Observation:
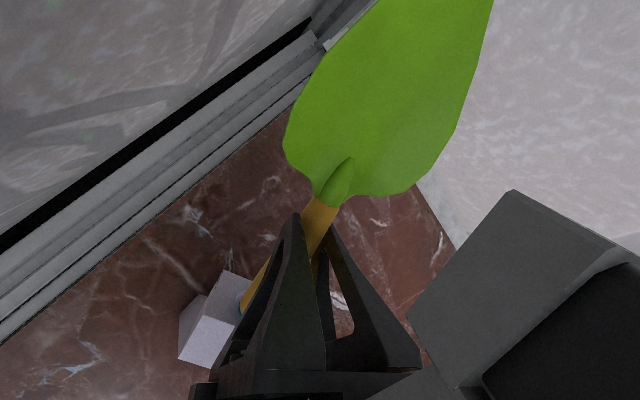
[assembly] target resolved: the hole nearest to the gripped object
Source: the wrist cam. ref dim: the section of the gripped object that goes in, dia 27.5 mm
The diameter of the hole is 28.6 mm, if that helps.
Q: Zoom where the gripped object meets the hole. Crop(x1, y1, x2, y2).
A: crop(180, 210, 370, 400)
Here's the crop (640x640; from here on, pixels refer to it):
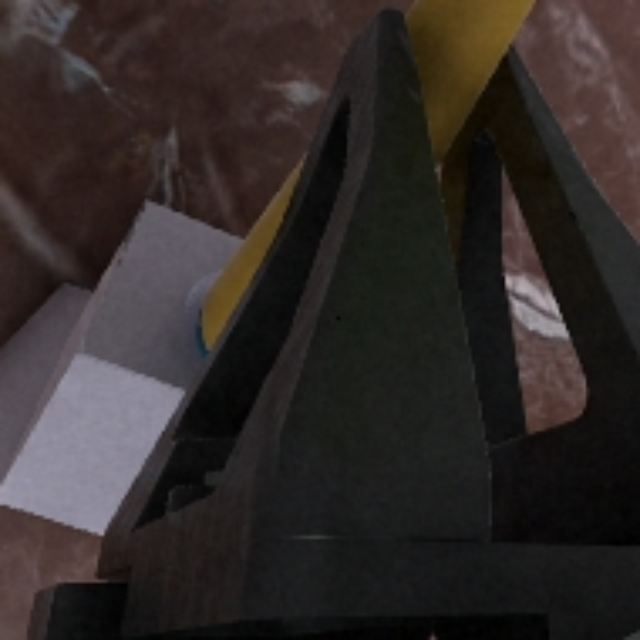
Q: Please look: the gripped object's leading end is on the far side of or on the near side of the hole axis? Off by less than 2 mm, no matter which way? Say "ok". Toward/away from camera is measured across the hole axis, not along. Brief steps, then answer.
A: Leading end at [258, 337], hole at [248, 323]
Gap along the axis ≈ 7.2 mm
Pushed straight in, it lands at [243, 358]
Its miss has a component of 31.1 px to the near side
Scale that way ≈ 3.84 px/mm
Offset = 31.1 / 3.84 = 8.1 mm
So: near side
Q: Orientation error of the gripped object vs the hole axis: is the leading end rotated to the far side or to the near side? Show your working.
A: If it were straight, the gripped object would be seen about 43° from end-on
It's seen about 35° from end-on
Its rear end leans 43 - 35 = 8° to the near side, so its leading end points to the far side
So: far side
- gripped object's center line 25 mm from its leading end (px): [303, 268]
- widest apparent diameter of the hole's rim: 131 px
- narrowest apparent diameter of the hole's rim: 105 px
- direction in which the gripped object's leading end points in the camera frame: [-0.46, 0.74, 0.49]
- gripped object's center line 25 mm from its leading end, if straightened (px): [312, 258]
